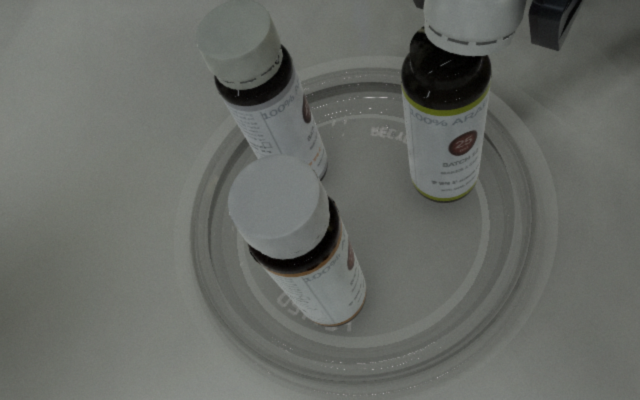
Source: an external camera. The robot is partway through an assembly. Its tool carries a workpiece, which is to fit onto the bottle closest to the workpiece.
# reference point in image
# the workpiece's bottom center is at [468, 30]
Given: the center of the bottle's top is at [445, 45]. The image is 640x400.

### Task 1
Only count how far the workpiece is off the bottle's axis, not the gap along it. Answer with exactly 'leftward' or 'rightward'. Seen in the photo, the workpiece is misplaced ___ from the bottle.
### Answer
rightward
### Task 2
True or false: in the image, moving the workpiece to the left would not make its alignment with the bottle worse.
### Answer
True
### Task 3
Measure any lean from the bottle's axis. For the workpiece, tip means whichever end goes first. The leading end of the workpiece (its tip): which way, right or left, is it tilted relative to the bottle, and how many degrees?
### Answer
Left, 6°
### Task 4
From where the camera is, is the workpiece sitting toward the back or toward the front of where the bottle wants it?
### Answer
front
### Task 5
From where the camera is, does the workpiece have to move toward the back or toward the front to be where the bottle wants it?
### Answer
back
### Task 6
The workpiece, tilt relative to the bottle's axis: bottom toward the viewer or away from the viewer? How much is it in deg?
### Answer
toward, 15°
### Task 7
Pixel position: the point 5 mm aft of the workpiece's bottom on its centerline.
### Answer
[472, 11]
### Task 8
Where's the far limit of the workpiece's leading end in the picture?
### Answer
[467, 7]
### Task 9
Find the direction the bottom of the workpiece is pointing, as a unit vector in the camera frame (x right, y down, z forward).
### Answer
[0.04, 0.64, 0.76]
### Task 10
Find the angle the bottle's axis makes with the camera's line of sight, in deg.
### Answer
42°
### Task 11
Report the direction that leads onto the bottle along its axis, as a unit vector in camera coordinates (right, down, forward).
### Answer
[0.20, 0.44, 0.88]
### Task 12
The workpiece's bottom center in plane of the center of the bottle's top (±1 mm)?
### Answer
no
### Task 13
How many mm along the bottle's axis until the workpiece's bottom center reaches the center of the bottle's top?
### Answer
8.9 mm
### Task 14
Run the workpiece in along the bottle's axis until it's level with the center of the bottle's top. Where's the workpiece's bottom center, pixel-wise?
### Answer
[466, 56]
